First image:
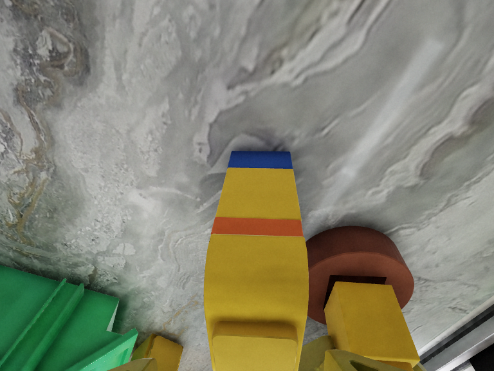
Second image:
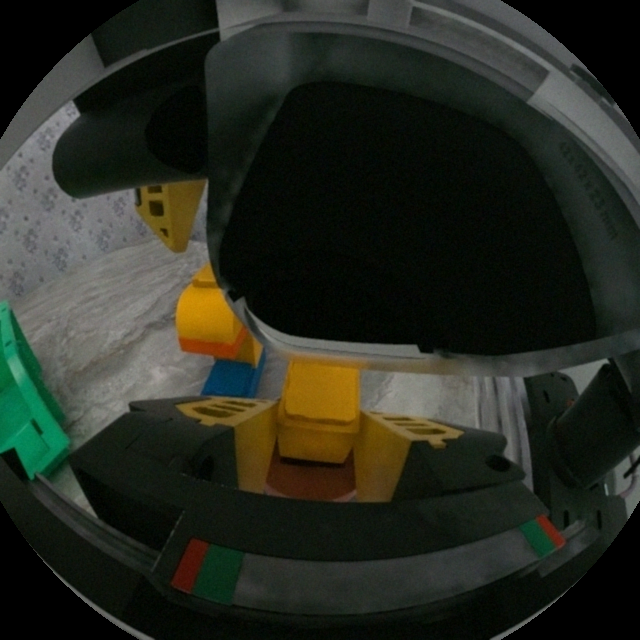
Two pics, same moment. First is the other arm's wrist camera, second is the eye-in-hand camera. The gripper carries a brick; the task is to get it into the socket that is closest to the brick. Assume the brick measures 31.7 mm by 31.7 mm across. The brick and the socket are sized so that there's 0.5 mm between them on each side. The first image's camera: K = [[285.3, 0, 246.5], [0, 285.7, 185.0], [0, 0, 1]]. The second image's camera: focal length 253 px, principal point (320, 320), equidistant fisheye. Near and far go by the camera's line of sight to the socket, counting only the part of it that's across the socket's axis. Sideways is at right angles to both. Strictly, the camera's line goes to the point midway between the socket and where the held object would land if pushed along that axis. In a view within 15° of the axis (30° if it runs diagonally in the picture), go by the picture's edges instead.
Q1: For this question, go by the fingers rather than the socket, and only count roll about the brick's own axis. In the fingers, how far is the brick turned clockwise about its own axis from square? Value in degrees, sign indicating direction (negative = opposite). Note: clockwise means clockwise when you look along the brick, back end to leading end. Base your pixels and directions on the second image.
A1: 1

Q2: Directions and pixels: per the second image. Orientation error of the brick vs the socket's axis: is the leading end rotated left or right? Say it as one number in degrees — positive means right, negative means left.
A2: -1

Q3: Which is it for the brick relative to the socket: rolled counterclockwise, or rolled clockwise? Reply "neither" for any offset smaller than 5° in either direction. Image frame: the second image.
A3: neither

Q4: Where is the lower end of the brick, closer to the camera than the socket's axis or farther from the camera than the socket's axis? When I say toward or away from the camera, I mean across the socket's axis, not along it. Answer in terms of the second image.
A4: farther

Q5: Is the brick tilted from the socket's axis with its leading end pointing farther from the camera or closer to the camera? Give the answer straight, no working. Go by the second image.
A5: farther

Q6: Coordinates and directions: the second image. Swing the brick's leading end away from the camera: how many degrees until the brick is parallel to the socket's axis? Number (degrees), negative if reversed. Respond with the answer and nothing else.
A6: -7

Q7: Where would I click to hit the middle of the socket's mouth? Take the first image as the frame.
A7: (353, 294)

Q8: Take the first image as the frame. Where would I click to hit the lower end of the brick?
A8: (355, 298)

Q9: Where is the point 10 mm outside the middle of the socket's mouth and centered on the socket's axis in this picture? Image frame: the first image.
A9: (357, 308)

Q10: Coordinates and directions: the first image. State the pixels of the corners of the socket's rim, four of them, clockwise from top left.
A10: (329, 274), (386, 277), (374, 312), (322, 309)

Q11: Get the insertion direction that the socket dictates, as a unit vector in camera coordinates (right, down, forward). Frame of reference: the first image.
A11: [0.06, -0.52, 0.85]

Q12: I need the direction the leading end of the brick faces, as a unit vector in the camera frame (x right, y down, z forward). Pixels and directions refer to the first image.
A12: [0.05, -0.62, 0.78]

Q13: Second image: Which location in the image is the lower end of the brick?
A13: (314, 432)

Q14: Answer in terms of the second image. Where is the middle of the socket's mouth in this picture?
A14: (313, 439)

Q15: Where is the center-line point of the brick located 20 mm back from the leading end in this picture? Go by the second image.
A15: (317, 415)

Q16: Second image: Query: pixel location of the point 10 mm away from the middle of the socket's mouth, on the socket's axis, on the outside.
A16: (315, 430)

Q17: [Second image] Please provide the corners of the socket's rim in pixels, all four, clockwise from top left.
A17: (286, 413), (343, 417), (344, 468), (279, 463)

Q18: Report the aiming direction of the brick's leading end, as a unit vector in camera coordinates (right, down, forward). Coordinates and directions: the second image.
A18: [-0.08, 0.76, 0.65]

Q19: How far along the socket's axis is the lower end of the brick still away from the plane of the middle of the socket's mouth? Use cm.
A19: 0.4 cm

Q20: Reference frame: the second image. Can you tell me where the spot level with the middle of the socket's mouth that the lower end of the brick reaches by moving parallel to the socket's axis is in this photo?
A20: (314, 436)

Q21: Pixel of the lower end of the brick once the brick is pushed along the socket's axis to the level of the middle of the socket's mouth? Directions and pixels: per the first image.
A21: (354, 292)
